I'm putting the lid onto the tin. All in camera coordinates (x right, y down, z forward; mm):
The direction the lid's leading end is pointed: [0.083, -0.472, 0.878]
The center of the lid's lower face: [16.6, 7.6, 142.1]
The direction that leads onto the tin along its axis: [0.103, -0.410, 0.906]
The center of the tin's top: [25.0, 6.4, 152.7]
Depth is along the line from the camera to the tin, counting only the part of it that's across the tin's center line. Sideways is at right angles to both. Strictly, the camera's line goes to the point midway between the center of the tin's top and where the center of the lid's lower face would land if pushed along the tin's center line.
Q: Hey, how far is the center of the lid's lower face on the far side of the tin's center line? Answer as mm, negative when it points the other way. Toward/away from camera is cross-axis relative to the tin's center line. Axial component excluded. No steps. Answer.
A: -4

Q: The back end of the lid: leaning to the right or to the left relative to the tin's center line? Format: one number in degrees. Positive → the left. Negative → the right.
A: -1

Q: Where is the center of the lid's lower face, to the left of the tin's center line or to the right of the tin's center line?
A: Left

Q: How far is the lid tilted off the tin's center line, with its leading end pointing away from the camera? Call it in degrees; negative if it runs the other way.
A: -4
